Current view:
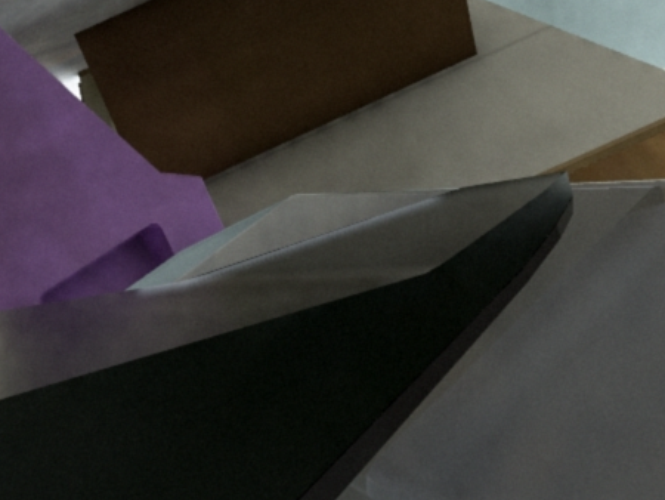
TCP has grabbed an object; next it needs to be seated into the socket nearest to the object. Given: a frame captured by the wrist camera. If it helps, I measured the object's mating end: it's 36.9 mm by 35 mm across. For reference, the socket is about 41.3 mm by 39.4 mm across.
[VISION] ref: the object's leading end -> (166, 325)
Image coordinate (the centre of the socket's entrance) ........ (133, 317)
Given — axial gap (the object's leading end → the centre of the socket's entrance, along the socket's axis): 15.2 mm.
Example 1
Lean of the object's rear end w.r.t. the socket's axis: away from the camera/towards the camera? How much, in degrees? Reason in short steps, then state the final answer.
Leading end at (166, 325)
50 mm back along its center line: (276, 366)
If it were straight, that would be at (295, 348)
The difference has a component of 14.3 px towards the camera
At about 3.73 px/mm, that's 14.3 / 3.73 = 3.8 mm
Its rear end leans asin(3.8 / 50) = 4° that way, so its leading end points away from the camera
=> towards, 4 degrees
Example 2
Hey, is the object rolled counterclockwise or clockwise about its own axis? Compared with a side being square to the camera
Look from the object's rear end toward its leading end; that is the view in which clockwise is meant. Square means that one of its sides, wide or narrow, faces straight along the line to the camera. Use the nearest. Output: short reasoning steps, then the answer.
Across its leading end, its midline runs from (119, 360) to (210, 292)
Square to the camera, that would run from (146, 380) to (186, 270)
So it's rolled about 36° clockwise
=> clockwise
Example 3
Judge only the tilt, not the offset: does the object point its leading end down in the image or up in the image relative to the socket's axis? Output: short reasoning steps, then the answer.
Leading end at (166, 325)
50 mm back along its center line: (276, 366)
If it were straight, that would be at (295, 348)
The difference has a component of 20.6 px down in the image
At about 5.08 px/mm, that's 20.6 / 5.08 = 4.1 mm
Its rear end leans asin(4.1 / 50) = 5° that way, so its leading end points up in the image
=> up
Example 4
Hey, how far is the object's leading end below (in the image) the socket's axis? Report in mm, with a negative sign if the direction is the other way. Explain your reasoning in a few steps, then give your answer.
Leading end at (166, 325), socket at (133, 317)
Gap along the axis ≈ 15.2 mm
Pushed straight in, it lands at (139, 320)
Its miss has a component of 2.4 px down in the image
Scale that way ≈ 3.52 px/mm
Offset = 2.4 / 3.52 = 0.7 mm
=> 0.7
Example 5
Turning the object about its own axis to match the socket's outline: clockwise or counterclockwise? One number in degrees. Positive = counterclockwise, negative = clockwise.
-3
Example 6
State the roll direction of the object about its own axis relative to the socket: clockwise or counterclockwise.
counterclockwise
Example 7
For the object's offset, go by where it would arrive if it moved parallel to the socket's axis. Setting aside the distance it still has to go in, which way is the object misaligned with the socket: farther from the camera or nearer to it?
Farther
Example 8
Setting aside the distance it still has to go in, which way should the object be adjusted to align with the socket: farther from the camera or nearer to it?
Nearer
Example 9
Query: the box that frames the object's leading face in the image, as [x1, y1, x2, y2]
[89, 246, 233, 403]
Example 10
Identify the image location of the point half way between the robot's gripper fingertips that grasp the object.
(514, 373)
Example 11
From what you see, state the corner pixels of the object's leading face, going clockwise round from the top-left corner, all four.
(89, 314), (185, 246), (233, 335), (148, 403)
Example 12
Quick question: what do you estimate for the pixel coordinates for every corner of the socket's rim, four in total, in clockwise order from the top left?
(36, 297), (157, 219), (213, 333), (110, 415)
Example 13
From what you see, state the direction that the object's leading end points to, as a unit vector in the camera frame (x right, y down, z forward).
[-0.51, -0.19, 0.84]
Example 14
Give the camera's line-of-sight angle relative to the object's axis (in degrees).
27 degrees
